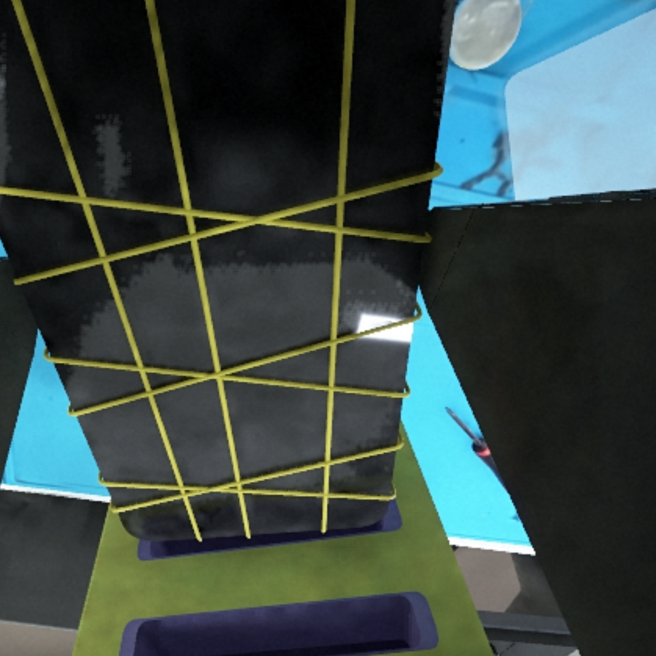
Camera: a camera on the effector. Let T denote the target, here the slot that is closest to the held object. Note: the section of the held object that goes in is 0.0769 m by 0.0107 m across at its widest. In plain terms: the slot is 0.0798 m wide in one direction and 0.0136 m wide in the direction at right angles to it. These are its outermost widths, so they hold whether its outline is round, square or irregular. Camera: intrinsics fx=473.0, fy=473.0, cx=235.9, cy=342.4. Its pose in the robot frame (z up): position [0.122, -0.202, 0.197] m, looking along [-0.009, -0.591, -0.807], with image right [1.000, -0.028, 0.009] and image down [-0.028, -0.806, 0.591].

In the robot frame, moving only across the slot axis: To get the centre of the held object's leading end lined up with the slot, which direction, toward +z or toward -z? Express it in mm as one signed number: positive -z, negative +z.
11.4
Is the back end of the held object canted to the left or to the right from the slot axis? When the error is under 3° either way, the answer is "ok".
Right
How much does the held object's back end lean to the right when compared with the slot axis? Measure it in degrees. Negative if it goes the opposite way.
5
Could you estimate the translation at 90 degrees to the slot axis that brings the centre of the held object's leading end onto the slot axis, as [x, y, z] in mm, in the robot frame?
[-0.2, 0.0, -11.4]
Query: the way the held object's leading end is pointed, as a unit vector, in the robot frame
[0.08, -1.00, 0.00]
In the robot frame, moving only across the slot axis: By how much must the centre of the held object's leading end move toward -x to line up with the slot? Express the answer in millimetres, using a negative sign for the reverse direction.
0.2
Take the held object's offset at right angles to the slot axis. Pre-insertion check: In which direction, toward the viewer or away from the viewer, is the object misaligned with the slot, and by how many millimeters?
Toward the viewer, 11.2 mm
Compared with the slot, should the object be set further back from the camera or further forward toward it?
Further back
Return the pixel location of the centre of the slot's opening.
[264, 525]
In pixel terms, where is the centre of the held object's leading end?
[256, 524]
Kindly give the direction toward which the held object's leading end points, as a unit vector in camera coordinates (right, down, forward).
[0.11, 0.80, 0.58]
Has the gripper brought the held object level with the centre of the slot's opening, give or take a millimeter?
No
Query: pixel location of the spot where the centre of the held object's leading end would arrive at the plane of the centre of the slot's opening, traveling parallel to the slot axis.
[267, 558]
